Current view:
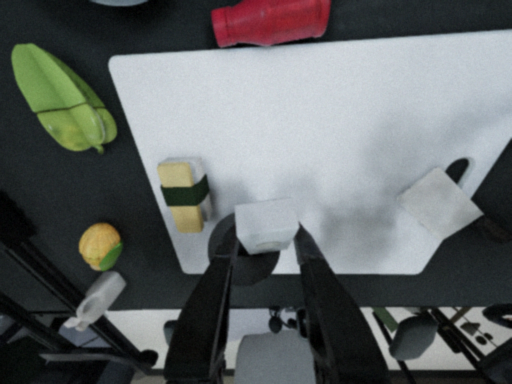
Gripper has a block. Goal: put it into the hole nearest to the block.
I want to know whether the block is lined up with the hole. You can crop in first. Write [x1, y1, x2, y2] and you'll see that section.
[220, 170, 360, 310]
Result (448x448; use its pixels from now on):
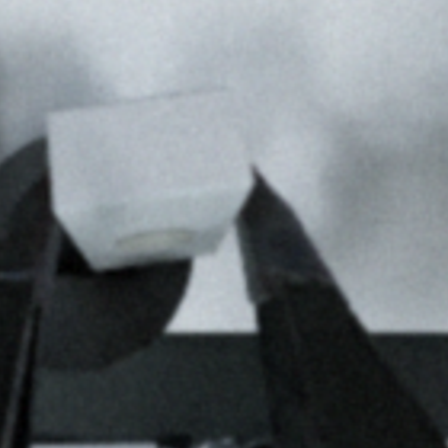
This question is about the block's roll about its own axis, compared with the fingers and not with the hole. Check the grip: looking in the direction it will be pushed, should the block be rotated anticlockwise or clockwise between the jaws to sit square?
It should be rotated clockwise between the jaws.
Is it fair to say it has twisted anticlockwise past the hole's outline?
Yes
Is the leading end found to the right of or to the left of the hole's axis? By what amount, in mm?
right, 23 mm
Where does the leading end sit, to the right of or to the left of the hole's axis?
right
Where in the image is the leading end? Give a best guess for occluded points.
(149, 227)
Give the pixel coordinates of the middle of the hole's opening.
(76, 238)
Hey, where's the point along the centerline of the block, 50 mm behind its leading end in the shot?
(147, 177)
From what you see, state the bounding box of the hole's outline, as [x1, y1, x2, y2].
[12, 202, 137, 275]
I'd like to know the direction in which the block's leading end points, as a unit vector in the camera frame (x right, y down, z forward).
[0.07, 0.48, 0.88]
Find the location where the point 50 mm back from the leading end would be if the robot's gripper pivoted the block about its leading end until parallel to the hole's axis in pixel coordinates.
(148, 175)
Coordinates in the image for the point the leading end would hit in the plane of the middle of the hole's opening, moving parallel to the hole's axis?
(149, 232)
